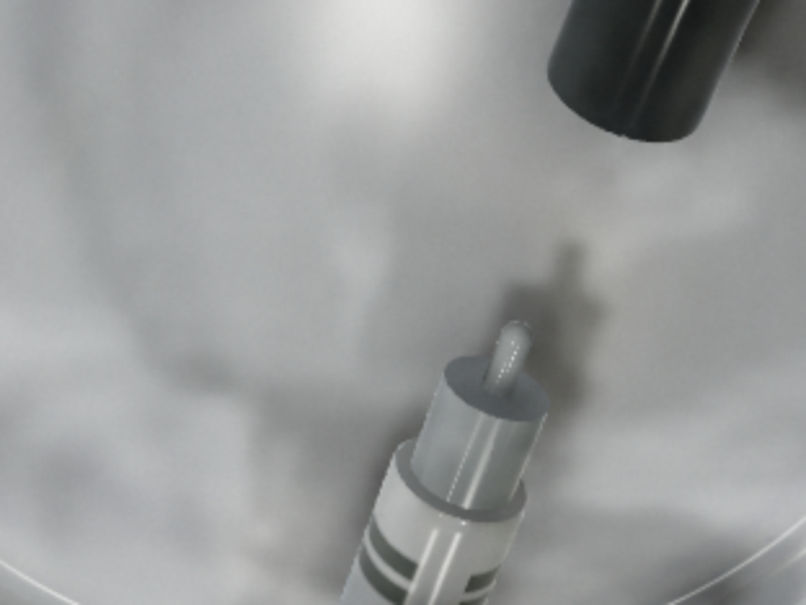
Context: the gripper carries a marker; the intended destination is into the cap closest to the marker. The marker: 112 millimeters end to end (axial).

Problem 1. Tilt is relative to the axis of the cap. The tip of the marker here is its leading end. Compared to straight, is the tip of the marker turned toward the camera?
No
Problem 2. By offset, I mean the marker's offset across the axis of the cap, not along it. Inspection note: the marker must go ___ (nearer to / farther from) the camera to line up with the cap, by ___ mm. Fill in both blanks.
Farther from, 5.8 mm
